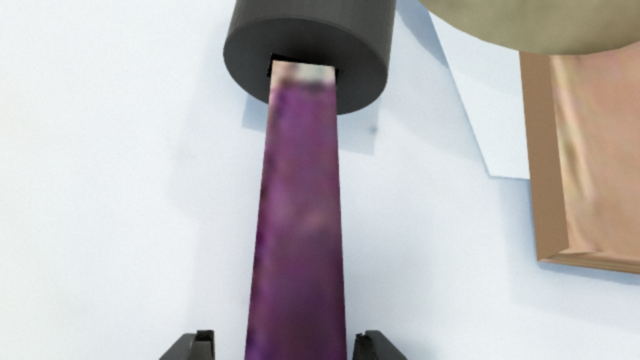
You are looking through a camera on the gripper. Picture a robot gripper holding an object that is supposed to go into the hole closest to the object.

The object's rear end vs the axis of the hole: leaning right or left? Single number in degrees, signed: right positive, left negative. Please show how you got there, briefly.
Leading end at (303, 73)
50 mm back along its center line: (296, 291)
If it were straight, that would be at (261, 289)
The difference has a component of 34.4 px right
At about 5.23 px/mm, that's 34.4 / 5.23 = 6.6 mm
Its rear end leans asin(6.6 / 50) = 8° that way, so its leading end points left
=> 8
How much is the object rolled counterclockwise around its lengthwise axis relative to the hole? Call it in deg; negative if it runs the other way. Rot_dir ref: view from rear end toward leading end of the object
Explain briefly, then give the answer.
Across its leading end, its midline runs from (272, 72) to (332, 75)
Matched to the hole, that would run from (273, 70) to (332, 77)
So it's rolled about 7° counterclockwise
=> 7
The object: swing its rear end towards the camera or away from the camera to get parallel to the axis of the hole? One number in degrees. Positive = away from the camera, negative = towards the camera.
2
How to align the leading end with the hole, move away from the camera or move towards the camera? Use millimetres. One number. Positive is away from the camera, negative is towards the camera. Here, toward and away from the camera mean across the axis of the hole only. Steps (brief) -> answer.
Leading end at (303, 73), hole at (304, 73)
Gap along the axis ≈ 2.3 mm
Pushed straight in, it lands at (304, 65)
Its miss has a component of 7.9 px towards the camera
Scale that way ≈ 2.47 px/mm
Offset = 7.9 / 2.47 = 3.2 mm
=> 3.2
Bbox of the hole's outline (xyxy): [266, 52, 344, 92]
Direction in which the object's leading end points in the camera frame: [0.01, -0.91, 0.41]
